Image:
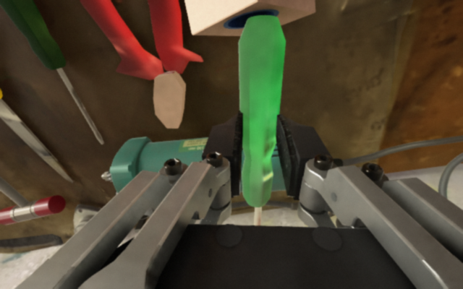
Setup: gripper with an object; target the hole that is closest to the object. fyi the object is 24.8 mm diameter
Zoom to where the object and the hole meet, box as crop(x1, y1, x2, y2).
crop(90, 0, 350, 260)
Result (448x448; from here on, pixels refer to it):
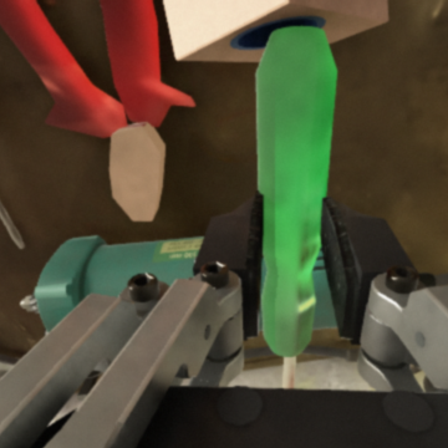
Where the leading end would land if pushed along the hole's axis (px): (296, 22)
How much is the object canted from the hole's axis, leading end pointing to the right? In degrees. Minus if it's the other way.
10
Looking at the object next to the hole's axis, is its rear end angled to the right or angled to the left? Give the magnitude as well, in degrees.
10° left
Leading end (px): (297, 33)
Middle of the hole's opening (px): (277, 34)
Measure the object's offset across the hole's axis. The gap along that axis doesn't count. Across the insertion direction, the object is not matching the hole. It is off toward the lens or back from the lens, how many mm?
Toward the lens, 8.3 mm.
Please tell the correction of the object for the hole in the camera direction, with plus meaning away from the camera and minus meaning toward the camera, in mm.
+8.3 mm
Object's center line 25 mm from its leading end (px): (294, 120)
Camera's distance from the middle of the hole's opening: 13.8 cm
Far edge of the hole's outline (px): (279, 44)
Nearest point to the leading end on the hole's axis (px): (278, 44)
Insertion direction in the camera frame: [-0.18, -0.95, -0.27]
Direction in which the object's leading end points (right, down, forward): [0.00, -0.95, -0.30]
